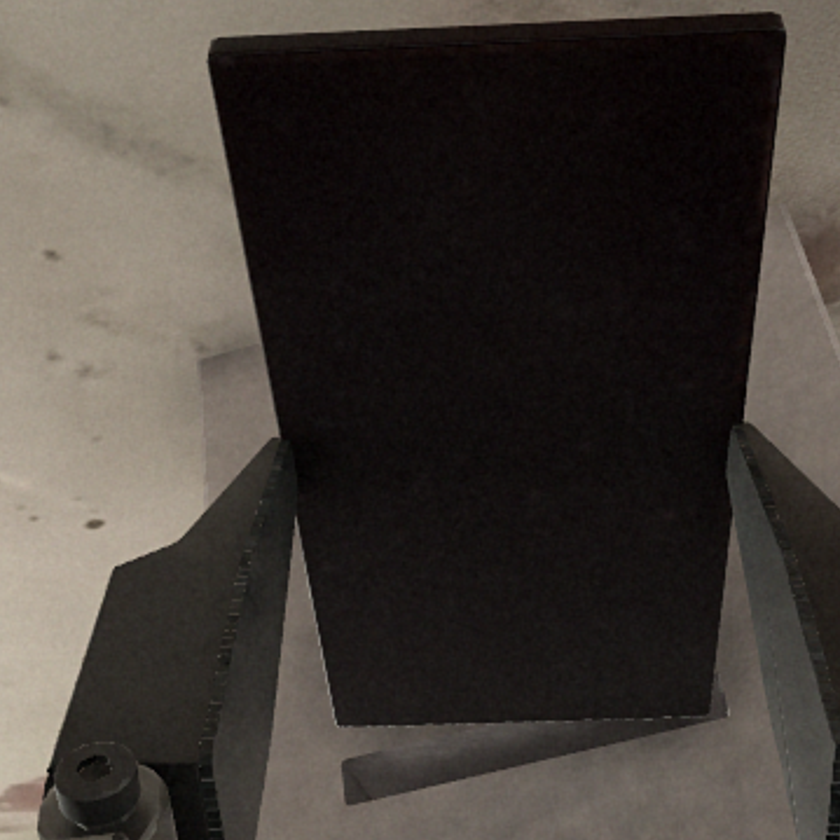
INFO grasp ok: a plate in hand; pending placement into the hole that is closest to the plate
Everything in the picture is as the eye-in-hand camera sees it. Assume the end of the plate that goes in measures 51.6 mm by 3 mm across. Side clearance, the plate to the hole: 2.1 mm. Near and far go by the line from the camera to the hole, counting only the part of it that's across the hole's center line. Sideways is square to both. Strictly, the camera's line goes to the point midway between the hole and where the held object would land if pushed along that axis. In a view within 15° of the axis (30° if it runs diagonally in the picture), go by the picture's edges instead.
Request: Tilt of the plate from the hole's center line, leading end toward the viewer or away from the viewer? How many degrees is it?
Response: Toward, 4 degrees
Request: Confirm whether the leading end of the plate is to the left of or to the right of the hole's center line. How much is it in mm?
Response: Right, 0.3 mm
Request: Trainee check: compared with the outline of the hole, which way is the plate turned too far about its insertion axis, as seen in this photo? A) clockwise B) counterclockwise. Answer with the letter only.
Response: A
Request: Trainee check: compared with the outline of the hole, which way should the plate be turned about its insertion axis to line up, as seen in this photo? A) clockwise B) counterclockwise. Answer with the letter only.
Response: B
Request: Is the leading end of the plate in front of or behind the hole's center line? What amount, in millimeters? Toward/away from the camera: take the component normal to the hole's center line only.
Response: Behind, 0.4 mm
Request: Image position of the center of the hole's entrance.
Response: (531, 738)
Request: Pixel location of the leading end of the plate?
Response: (521, 714)
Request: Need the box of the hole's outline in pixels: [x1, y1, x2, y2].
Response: [340, 670, 730, 806]
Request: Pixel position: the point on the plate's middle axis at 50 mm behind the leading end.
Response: (511, 475)
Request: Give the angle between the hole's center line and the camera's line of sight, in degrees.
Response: 26 degrees
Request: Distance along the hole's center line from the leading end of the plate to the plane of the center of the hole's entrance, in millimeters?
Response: 7.3 mm
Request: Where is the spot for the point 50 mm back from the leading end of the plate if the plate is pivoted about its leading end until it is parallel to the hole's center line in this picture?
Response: (433, 531)
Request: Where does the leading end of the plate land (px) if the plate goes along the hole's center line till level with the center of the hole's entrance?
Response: (531, 735)
